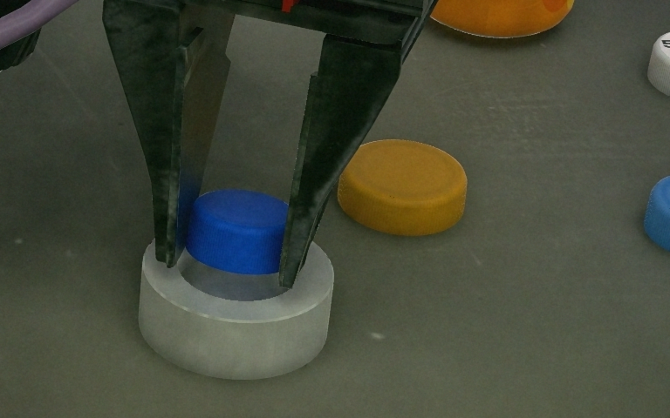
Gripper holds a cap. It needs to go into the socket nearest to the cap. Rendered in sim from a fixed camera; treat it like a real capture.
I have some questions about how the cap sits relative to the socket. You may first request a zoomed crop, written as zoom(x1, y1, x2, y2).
zoom(140, 160, 340, 360)
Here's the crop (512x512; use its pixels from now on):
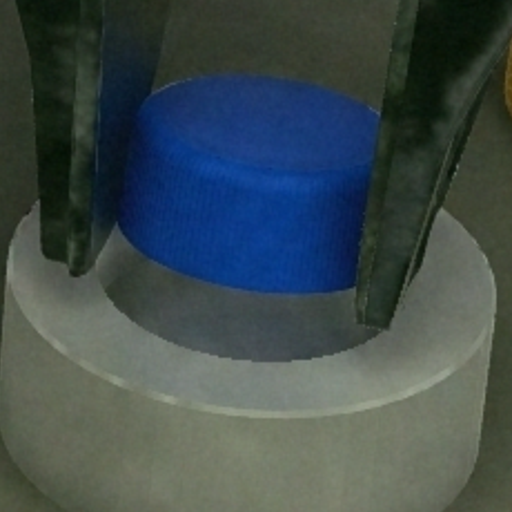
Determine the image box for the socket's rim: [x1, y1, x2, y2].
[96, 186, 409, 361]
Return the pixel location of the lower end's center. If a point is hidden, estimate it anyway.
(256, 234)
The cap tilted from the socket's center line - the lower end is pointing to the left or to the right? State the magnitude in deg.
Left, 2°
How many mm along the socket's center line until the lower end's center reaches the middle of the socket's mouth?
5 mm
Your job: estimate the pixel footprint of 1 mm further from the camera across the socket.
5.0
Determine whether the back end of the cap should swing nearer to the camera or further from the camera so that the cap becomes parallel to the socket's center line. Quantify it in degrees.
Nearer, 10°
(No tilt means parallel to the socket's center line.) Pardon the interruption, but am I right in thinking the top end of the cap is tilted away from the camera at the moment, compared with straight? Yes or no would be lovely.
Yes
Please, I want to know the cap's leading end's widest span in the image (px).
282 px
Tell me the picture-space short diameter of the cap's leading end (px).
110 px
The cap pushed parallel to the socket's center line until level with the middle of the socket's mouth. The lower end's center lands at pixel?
(253, 269)
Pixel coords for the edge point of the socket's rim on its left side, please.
(96, 256)
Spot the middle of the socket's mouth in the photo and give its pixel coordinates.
(253, 272)
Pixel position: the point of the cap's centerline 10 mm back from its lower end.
(268, 151)
